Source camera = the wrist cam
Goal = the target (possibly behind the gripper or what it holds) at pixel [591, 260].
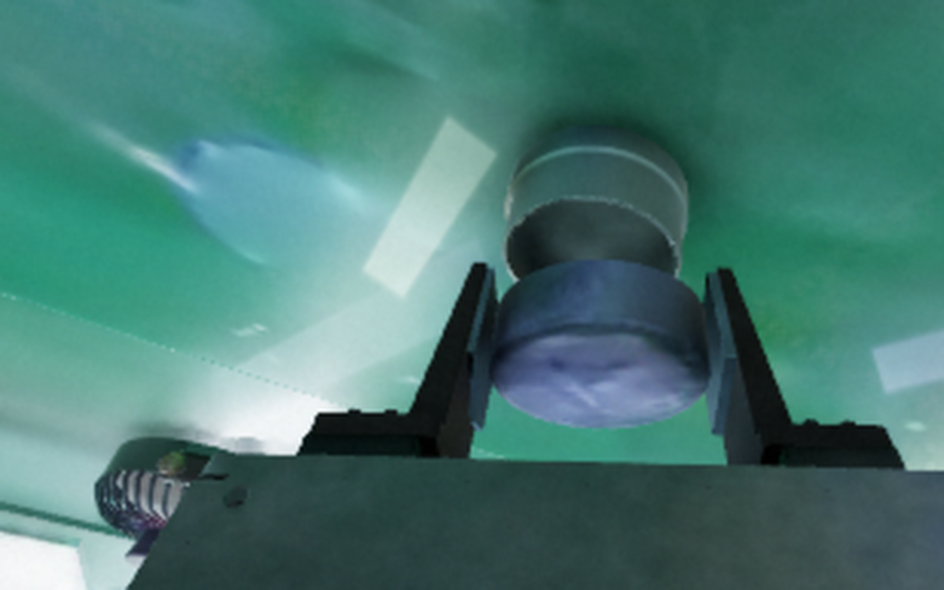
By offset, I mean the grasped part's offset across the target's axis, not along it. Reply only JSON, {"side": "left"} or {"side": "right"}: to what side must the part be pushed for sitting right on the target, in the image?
{"side": "left"}

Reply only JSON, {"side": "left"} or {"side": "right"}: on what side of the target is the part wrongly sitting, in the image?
{"side": "right"}

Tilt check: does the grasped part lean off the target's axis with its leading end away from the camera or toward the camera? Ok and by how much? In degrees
Toward, 3 deg

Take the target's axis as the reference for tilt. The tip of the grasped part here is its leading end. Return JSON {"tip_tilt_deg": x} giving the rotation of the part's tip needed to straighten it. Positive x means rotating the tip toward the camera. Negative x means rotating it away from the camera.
{"tip_tilt_deg": -3}

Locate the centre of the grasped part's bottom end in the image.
[600, 324]

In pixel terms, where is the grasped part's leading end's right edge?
[704, 329]

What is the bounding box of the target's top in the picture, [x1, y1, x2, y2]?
[501, 194, 681, 315]

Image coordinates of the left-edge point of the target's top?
[500, 251]

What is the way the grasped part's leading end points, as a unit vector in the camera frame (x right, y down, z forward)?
[0.03, -0.81, 0.58]

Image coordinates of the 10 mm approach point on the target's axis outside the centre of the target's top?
[588, 284]

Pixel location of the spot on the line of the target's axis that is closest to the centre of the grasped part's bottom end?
[583, 324]

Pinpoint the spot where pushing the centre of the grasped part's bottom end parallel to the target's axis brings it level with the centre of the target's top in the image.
[606, 260]

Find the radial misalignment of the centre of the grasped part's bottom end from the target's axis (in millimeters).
5.1 mm
